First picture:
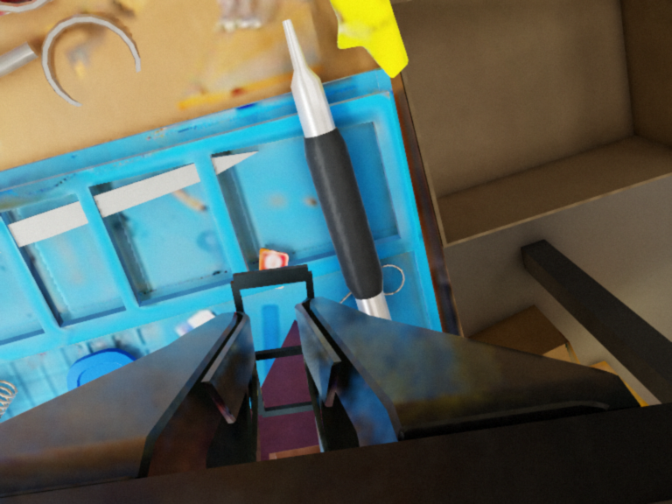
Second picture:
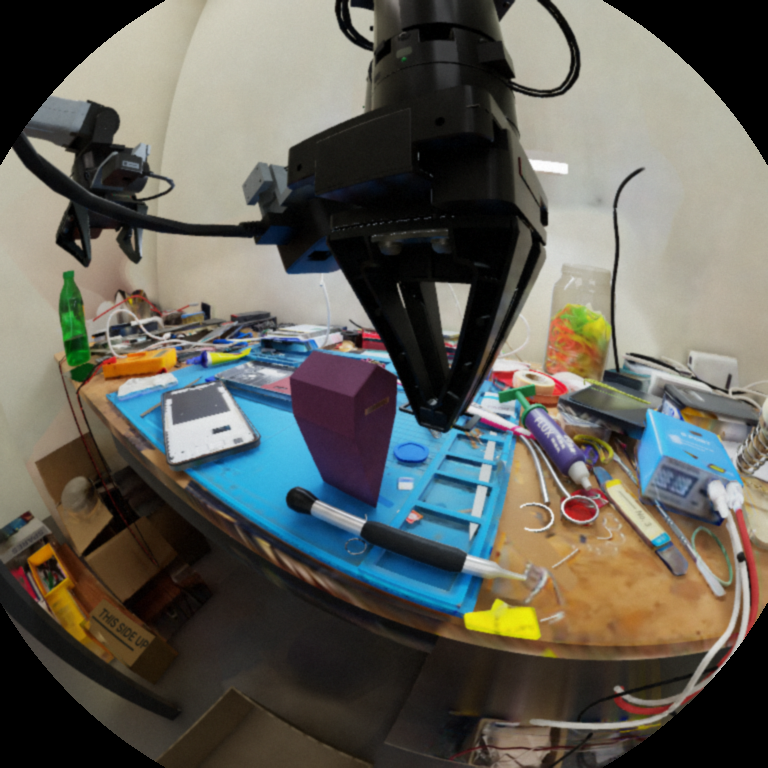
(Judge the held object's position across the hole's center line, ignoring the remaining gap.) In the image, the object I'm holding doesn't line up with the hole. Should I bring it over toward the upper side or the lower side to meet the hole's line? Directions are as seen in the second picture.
lower
